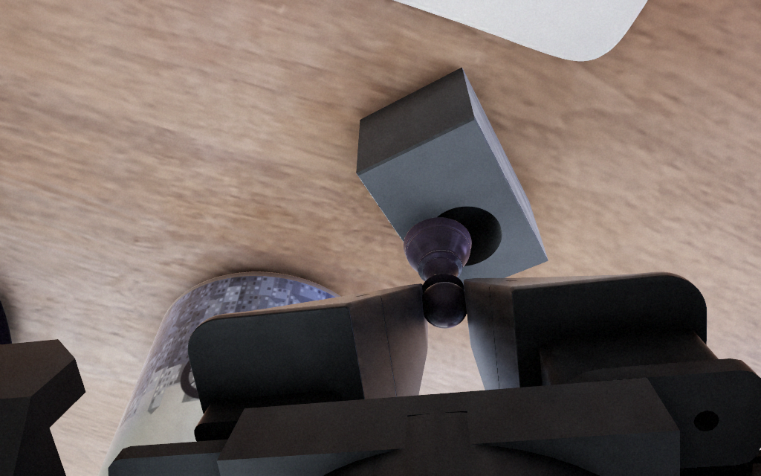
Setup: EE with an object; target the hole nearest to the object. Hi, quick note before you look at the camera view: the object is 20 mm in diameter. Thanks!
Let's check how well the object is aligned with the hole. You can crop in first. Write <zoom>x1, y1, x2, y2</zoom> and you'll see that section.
<zoom>340, 140, 550, 350</zoom>
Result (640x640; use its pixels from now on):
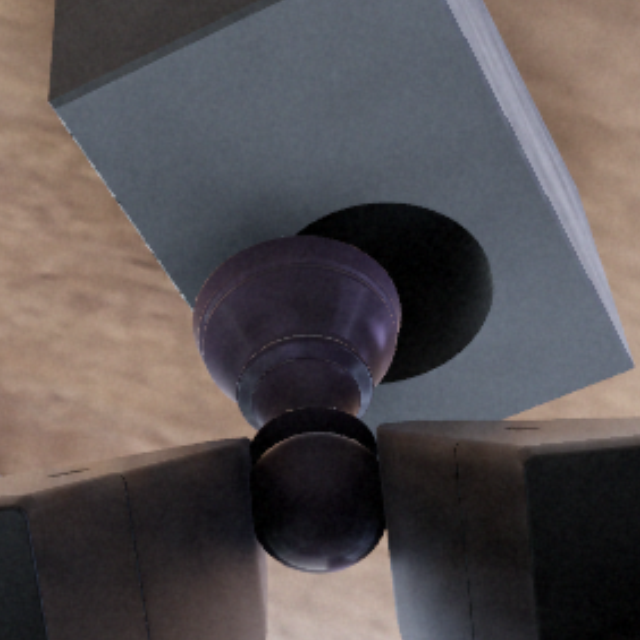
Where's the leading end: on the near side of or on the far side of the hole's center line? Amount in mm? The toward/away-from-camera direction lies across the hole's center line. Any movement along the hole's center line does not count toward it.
4.3 mm to the near side
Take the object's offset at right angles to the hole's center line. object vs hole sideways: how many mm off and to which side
8.2 mm, left
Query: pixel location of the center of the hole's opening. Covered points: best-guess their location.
(377, 296)
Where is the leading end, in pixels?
(296, 318)
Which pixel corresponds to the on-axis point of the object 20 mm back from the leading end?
(312, 457)
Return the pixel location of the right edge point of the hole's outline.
(493, 281)
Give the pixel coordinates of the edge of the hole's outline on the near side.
(366, 203)
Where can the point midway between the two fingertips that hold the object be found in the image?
(332, 469)
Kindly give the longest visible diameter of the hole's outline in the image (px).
233
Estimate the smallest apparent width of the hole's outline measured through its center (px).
179
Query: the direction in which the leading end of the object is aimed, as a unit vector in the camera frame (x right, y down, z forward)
[0.00, -0.61, 0.80]
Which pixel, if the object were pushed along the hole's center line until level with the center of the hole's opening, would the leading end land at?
(291, 274)
